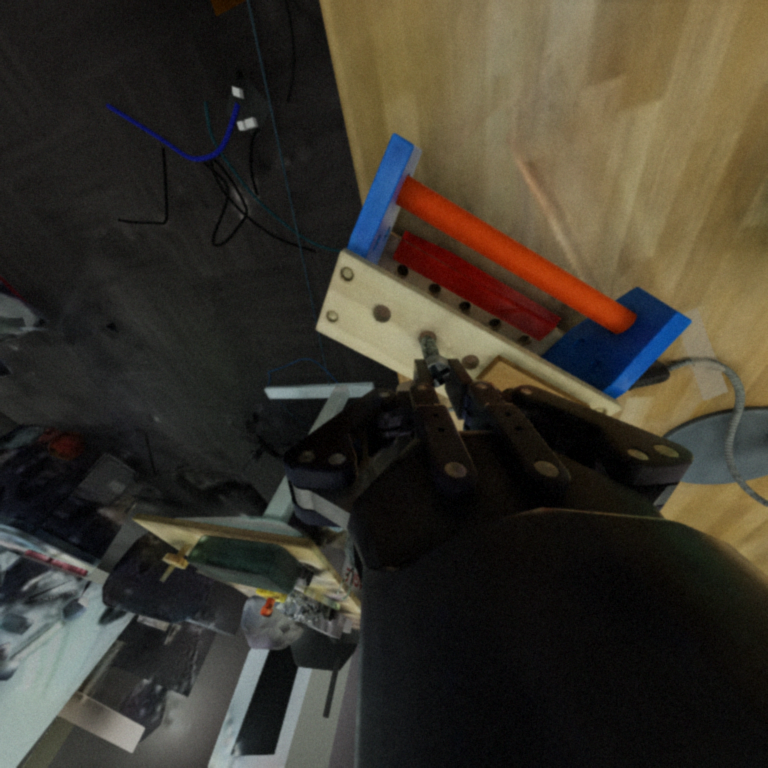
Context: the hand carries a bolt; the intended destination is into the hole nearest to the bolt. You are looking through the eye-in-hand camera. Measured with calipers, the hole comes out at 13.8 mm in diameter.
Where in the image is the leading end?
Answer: [426, 339]
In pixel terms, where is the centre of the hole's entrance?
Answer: [427, 338]
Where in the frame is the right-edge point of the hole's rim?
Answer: [436, 340]
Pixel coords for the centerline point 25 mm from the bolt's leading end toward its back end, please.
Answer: [431, 354]
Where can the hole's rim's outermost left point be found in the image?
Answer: [418, 337]
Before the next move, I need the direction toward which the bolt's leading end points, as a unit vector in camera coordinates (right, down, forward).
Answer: [0.00, -0.57, 0.82]
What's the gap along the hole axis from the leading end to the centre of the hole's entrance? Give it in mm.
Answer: 5 mm
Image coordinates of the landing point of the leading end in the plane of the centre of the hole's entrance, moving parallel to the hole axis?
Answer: [426, 336]
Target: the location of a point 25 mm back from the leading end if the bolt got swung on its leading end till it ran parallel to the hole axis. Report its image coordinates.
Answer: [423, 356]
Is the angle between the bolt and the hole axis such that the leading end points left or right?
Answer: Left
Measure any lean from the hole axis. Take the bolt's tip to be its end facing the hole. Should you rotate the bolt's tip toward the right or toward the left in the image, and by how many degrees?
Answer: Toward the right, 12°
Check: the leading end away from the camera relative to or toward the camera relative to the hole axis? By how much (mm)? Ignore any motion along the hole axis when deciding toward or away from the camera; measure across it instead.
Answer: 2 mm toward
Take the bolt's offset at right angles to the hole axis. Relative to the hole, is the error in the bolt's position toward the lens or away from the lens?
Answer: Toward the lens
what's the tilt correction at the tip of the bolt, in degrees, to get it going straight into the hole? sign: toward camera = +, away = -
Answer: +5°
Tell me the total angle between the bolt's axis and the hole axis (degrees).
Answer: 13
